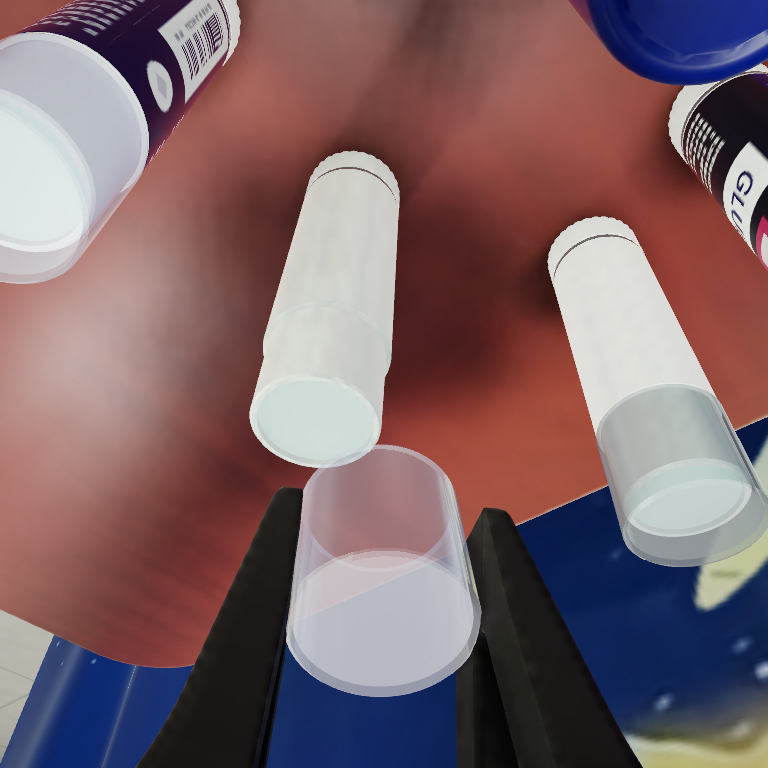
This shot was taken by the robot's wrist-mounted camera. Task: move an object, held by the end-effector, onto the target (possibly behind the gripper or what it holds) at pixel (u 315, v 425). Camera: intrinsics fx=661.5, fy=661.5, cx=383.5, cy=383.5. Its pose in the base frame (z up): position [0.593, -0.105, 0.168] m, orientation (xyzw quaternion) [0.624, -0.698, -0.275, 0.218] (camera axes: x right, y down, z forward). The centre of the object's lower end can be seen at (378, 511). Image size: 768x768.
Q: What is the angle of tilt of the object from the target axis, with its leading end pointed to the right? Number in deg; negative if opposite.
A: -2
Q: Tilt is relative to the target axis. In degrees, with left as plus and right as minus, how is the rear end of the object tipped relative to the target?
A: -2°
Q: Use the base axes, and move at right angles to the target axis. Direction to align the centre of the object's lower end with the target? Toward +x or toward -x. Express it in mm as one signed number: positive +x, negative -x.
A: 6.9
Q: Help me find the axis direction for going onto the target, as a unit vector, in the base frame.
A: [0.00, 0.00, -1.00]
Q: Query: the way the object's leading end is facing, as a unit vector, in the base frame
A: [-0.26, 0.10, -0.96]
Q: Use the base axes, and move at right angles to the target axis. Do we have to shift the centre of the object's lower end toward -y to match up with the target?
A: No
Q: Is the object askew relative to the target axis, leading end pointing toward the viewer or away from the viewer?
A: Away
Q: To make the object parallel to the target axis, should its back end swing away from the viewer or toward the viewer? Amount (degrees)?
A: Away, 16°
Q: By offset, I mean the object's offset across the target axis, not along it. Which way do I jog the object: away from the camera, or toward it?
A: toward
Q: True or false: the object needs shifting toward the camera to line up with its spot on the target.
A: True
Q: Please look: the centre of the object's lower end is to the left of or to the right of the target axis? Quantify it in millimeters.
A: Right, 11.9 mm
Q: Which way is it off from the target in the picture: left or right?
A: Right
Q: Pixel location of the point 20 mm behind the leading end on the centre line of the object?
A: (382, 603)
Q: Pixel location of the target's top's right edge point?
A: (381, 432)
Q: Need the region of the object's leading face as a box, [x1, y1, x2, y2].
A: [299, 443, 457, 572]
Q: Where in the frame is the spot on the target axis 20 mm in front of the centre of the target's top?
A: (299, 520)
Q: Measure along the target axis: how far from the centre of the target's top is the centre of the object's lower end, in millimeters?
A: 13.5 mm
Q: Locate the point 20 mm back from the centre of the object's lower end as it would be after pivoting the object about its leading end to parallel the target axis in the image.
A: (372, 629)
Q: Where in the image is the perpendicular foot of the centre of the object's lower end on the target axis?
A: (305, 486)
